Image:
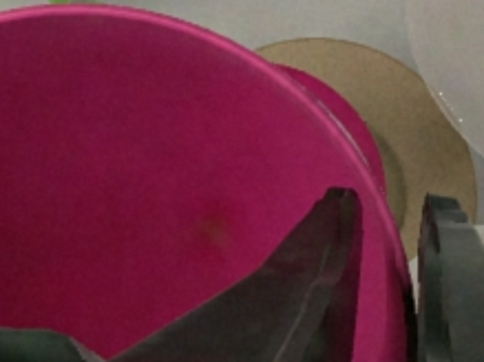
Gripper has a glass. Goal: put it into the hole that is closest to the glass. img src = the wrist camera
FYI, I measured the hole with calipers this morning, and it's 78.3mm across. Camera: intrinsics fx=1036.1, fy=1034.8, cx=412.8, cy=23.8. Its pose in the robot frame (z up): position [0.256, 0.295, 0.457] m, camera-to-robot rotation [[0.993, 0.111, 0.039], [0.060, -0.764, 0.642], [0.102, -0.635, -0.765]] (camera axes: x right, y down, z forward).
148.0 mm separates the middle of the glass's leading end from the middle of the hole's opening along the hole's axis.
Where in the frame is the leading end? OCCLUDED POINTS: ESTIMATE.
(250, 197)

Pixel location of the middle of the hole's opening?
(314, 200)

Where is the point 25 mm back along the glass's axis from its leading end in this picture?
(237, 207)

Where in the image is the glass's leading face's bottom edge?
(248, 335)

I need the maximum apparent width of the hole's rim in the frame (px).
188

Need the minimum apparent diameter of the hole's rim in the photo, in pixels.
185

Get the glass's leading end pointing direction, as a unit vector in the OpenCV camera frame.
[-0.02, 0.06, 1.00]

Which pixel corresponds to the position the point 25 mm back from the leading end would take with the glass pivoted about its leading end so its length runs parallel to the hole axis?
(235, 204)

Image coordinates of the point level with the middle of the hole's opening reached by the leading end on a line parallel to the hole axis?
(301, 169)

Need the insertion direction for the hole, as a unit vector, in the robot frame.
[0.04, 0.57, -0.82]

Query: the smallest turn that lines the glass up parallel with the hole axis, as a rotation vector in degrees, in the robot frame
[-2, -1, -1]

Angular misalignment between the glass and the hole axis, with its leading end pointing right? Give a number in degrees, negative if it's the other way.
-1

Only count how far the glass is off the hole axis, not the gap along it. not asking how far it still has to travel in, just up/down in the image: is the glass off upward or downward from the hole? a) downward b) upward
b

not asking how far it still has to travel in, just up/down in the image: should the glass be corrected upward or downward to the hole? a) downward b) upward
a

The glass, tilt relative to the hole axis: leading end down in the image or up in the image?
up

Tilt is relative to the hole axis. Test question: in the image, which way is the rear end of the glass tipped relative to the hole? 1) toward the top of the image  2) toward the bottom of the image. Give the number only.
2

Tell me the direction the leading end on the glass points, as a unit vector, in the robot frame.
[0.02, 0.59, -0.80]
